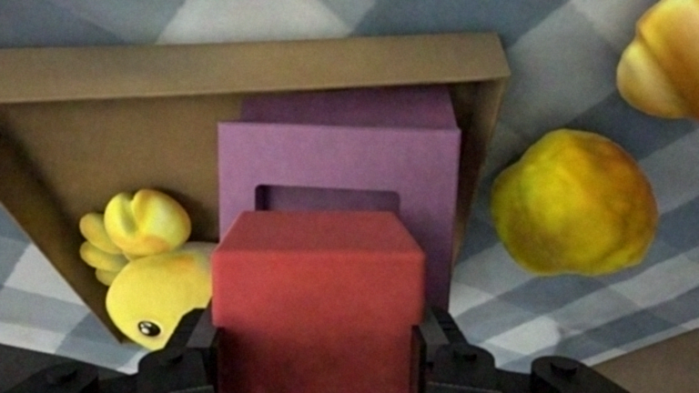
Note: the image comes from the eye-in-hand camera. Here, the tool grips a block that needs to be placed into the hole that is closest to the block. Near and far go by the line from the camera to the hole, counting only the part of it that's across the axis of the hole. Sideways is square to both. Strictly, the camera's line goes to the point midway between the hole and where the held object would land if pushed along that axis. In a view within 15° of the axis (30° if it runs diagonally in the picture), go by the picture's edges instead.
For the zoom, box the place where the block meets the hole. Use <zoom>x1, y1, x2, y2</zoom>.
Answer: <zoom>180, 53, 520, 393</zoom>
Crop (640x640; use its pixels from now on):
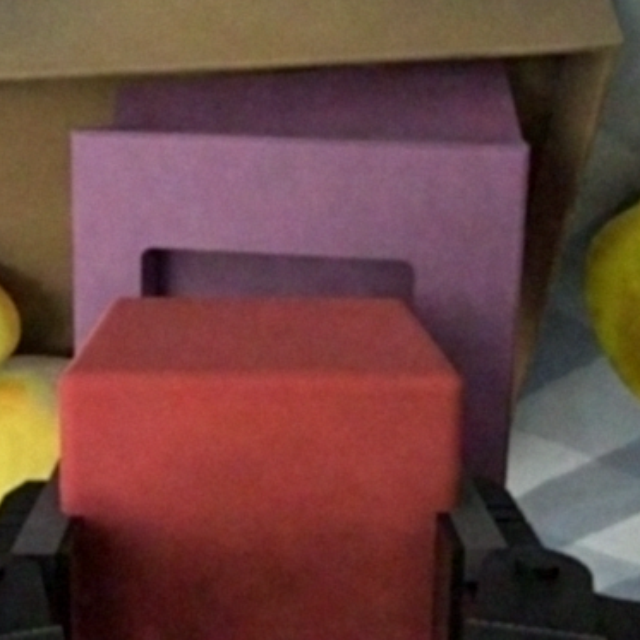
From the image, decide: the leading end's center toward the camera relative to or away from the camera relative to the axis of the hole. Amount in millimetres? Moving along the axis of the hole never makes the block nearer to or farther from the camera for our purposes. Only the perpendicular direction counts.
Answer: 3 mm away
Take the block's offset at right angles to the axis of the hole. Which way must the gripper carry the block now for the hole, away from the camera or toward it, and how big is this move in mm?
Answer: Toward the camera, 3 mm.
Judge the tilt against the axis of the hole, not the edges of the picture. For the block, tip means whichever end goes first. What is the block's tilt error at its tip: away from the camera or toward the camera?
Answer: The tip is off by 6° away from the camera.
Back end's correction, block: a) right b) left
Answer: b
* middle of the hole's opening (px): (272, 389)
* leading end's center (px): (257, 438)
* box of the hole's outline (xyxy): [139, 246, 415, 529]
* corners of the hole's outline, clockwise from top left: (139, 246), (415, 260), (402, 529), (141, 507)
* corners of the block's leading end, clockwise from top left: (110, 295), (404, 297), (394, 571), (115, 575)
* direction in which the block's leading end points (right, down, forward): [-0.07, -0.18, 0.98]
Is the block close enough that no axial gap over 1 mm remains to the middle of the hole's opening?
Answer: no
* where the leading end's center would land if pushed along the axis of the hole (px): (273, 409)
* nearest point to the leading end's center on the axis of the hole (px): (256, 416)
